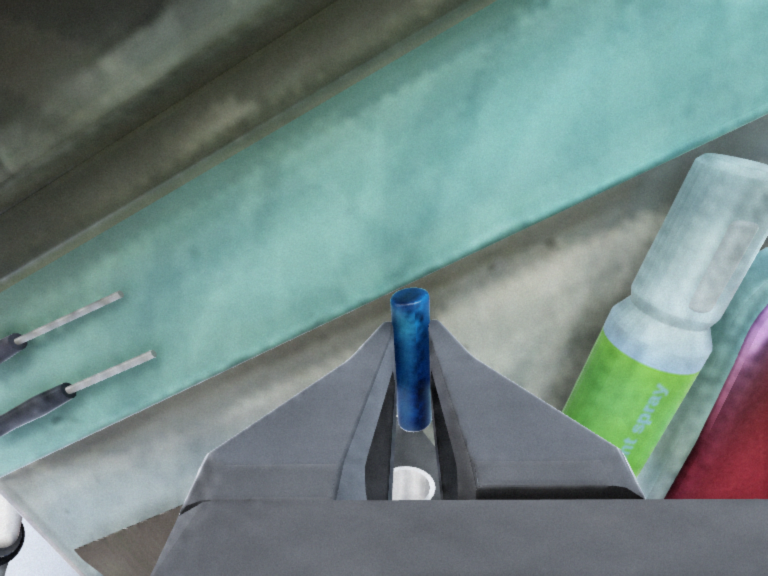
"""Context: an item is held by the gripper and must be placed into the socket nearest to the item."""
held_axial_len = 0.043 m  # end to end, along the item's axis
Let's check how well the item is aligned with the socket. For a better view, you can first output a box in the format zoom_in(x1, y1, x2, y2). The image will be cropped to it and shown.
zoom_in(260, 230, 590, 560)
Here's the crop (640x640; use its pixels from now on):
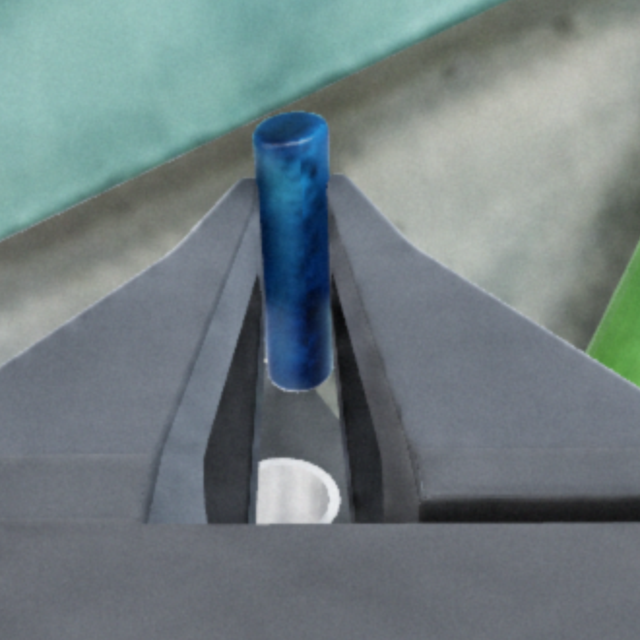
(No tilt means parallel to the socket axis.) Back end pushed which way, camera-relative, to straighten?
Away from the camera.
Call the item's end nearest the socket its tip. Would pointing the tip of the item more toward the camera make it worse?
No
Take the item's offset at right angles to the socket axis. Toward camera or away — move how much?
2.6 mm toward the camera.
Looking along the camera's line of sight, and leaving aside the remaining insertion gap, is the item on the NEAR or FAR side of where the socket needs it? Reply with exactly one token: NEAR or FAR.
FAR
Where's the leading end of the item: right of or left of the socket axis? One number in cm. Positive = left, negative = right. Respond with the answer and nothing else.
-0.31
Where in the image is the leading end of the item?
(301, 372)
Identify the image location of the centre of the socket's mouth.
(280, 499)
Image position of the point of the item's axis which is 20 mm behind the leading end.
(295, 265)
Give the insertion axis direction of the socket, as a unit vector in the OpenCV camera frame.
[0.01, 0.94, 0.34]
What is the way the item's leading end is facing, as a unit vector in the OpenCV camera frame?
[0.07, 0.90, 0.42]
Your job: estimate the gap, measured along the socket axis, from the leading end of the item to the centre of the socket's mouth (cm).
2.26
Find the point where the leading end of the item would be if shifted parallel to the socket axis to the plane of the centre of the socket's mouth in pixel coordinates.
(299, 488)
